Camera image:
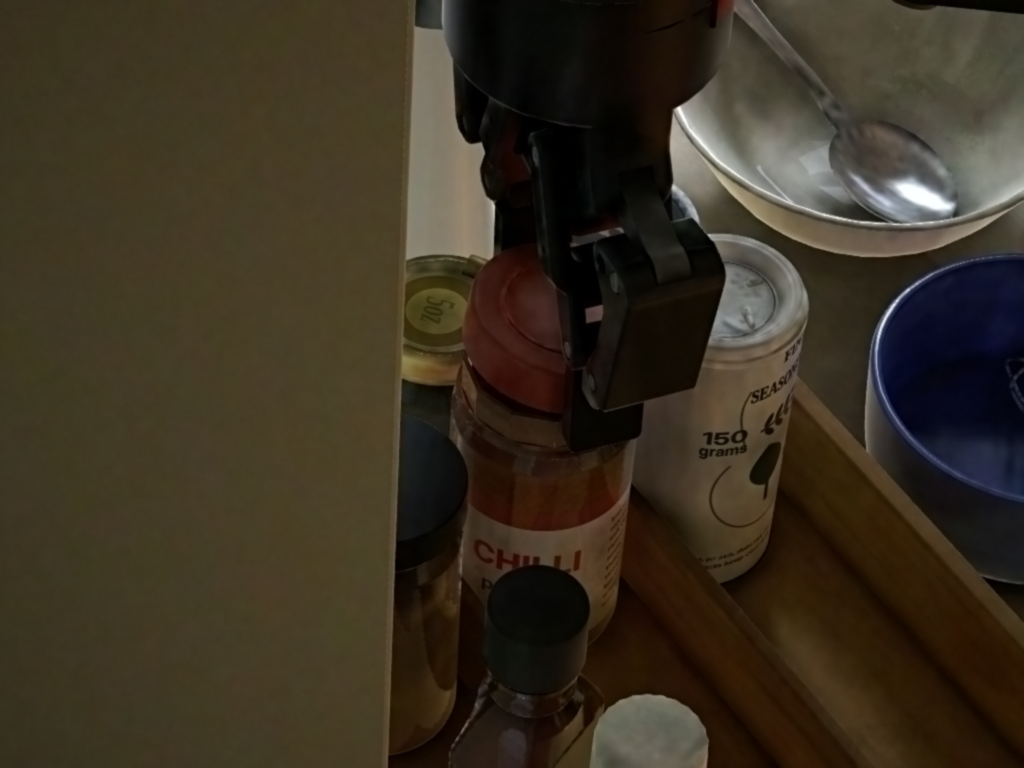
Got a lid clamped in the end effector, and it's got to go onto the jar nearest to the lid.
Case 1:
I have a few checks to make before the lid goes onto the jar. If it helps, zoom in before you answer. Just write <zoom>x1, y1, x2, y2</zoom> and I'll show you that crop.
<zoom>400, 190, 750, 540</zoom>
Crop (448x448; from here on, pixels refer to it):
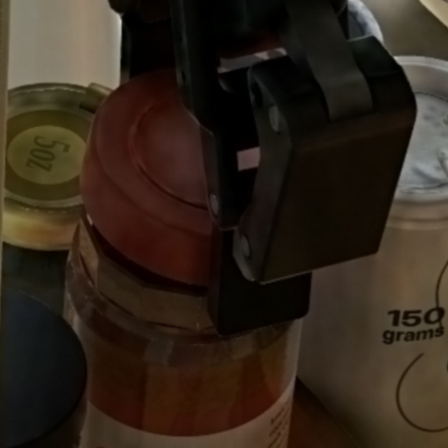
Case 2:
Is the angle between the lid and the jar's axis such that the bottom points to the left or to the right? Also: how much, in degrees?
7.5° left
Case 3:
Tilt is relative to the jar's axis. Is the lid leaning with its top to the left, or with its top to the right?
Top to the right
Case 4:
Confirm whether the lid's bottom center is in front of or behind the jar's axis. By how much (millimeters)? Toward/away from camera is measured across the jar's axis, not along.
0.4 mm behind
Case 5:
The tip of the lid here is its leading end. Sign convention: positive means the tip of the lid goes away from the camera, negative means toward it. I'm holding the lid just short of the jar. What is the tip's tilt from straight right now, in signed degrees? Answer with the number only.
-3.2
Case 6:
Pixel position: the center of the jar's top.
[191, 212]
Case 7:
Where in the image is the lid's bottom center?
[202, 197]
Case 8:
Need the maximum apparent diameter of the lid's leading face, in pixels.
249
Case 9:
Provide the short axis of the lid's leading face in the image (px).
172
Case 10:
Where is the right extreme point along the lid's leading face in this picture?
[325, 218]
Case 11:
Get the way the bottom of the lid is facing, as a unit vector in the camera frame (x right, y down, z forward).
[-0.18, 0.69, 0.70]
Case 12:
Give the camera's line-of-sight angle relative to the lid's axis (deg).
46.4
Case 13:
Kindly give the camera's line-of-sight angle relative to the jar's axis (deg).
42.5
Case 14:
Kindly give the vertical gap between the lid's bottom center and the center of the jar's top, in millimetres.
5.0
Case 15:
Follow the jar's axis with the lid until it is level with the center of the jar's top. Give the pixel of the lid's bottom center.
[201, 212]
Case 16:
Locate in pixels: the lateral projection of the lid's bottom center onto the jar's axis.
[192, 197]
